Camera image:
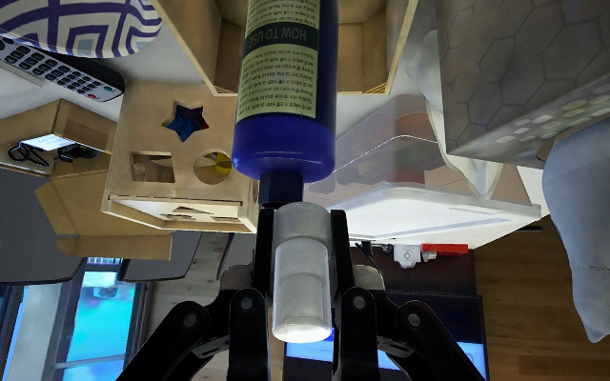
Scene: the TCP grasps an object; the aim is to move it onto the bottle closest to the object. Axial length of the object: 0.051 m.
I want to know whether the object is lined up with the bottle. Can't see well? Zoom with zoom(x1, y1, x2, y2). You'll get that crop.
zoom(200, 170, 400, 370)
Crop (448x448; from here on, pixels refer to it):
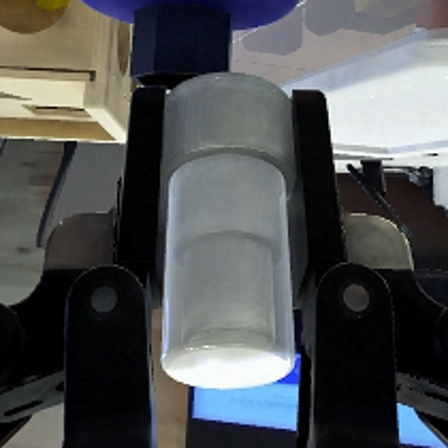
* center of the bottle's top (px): (180, 82)
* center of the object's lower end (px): (226, 114)
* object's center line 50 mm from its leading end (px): (228, 362)
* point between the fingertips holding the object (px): (226, 112)
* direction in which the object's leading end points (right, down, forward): [-0.01, -0.74, 0.67]
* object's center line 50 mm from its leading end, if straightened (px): (214, 373)
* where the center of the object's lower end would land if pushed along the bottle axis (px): (228, 82)
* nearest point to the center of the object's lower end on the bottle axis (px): (179, 113)
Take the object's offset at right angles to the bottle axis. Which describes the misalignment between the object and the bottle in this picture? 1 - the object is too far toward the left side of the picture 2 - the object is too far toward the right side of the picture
2
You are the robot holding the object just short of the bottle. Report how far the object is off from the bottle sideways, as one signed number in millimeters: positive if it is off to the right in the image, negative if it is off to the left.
+10 mm
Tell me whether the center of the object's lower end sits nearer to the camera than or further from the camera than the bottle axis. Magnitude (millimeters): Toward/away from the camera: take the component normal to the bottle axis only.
Hard to tell from this view: probably between 11 mm nearer and 0 mm. A closer look or another angle would help.
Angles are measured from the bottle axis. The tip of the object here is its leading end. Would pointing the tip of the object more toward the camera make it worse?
No
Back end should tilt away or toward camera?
away
